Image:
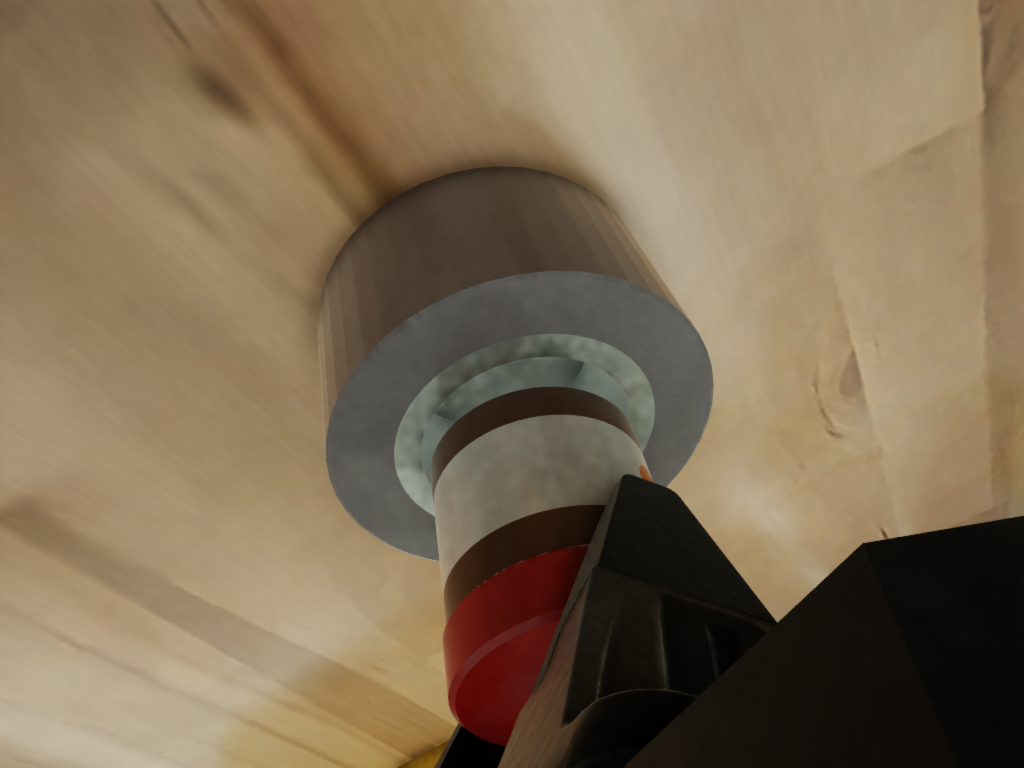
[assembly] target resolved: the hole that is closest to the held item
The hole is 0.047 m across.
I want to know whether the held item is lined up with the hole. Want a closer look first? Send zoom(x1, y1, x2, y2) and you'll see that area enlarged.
zoom(360, 330, 710, 680)
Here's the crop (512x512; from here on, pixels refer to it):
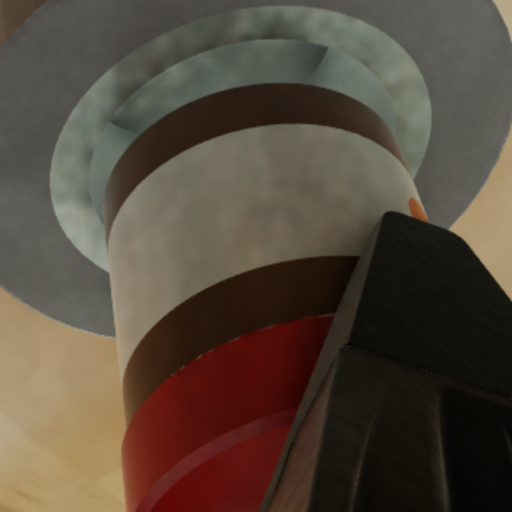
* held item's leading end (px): (252, 188)
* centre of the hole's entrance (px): (245, 163)
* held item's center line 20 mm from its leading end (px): (279, 296)
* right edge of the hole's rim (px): (394, 112)
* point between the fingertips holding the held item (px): (305, 344)
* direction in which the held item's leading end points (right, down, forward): [-0.16, -0.65, 0.74]
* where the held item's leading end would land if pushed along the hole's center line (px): (243, 161)
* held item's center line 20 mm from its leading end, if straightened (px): (288, 294)
